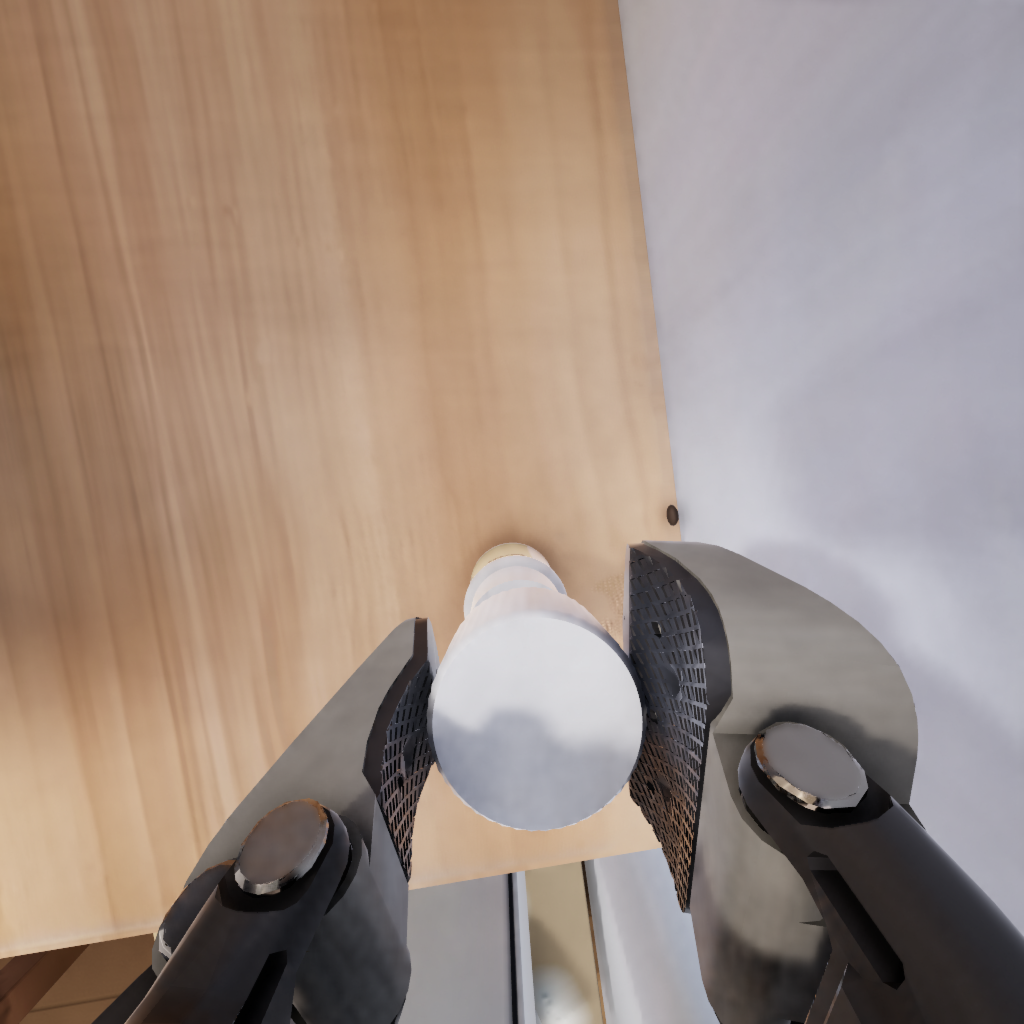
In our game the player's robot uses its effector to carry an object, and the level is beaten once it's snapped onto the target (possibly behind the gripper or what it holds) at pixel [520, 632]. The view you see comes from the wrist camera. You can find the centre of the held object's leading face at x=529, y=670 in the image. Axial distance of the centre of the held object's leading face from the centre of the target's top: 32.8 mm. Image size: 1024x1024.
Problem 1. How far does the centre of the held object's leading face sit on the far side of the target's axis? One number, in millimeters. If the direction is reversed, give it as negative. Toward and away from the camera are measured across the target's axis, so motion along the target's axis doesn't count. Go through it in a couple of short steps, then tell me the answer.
Leading end at x=529, y=670, target at x=520, y=632
Gap along the axis ≈ 32.8 mm
Pushed straight on, it lands at x=521, y=623
Its miss has a component of 9.5 px toward the camera
Scale that way ≈ 3.29 px/mm
Offset = 9.5 / 3.29 = 2.9 mm
Answer: -2.9

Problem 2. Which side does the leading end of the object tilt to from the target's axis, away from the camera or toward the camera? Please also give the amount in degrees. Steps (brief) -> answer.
If it were straight, the object would be seen about 24° from end-on
It's seen about 20° from end-on
Its back end leans 24 - 20 = 4° toward the camera, so its leading end points away from the camera
Answer: away, 4 degrees
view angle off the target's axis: 19 degrees
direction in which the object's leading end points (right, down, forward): [-0.01, 0.02, 1.00]
